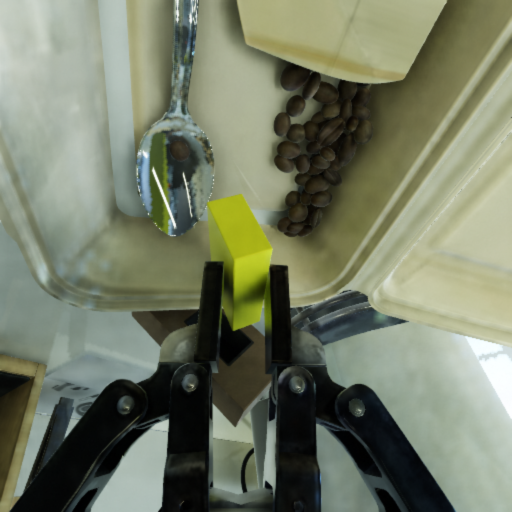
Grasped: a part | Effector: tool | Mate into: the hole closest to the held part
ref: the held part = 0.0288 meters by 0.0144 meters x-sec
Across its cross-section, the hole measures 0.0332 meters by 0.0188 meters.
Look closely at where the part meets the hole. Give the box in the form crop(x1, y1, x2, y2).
crop(150, 180, 380, 410)
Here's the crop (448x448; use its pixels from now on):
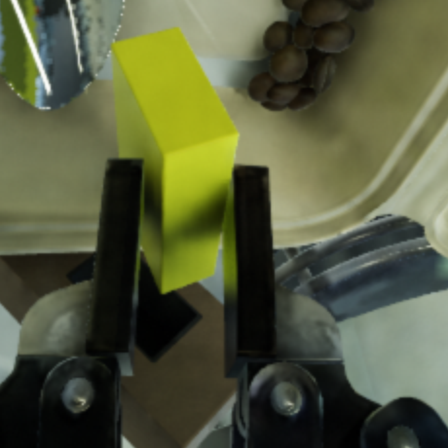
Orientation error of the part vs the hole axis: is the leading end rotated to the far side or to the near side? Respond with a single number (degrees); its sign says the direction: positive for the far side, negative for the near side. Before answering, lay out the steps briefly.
If it were straight, the part would be seen about 34° from end-on
It's seen about 28° from end-on
Its tail end leans 34 - 28 = 6° to the near side, so its leading end points to the far side
Answer: 6
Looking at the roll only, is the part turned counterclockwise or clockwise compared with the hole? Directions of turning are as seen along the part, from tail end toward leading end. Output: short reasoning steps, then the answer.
Across its leading end, its midline runs from [140, 246] to [192, 227]
Matched to the hole, that would run from [146, 254] to [186, 219]
So it's rolled about 24° clockwise
Answer: clockwise
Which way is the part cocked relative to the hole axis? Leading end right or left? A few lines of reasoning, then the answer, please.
Leading end at [166, 236]
50 mm back along its center line: [171, 114]
If it were straight, that would be at [204, 98]
The difference has a component of 27.7 px left
At about 5.1 px/mm, that's 27.7 / 5.1 = 5.4 mm
Its tail end leans asin(5.4 / 50) = 6° that way, so its leading end points right
Answer: right
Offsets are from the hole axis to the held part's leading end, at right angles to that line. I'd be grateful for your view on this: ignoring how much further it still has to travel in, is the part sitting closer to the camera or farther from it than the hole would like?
farther
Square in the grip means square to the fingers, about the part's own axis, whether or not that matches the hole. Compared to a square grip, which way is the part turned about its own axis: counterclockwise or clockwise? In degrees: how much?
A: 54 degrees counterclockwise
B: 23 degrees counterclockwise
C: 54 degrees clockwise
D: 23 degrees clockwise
B
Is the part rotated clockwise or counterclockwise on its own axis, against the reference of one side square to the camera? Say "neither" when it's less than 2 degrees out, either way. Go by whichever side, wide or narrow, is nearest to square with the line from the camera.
counterclockwise
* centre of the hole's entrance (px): [134, 296]
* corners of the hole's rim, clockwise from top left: [70, 277], [118, 240], [198, 315], [151, 358]
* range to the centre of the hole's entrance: 19.0 cm
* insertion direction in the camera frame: [-0.19, 0.65, 0.73]
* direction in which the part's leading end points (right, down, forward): [-0.07, 0.58, 0.81]
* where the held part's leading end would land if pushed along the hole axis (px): [151, 292]
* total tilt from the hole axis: 9 degrees
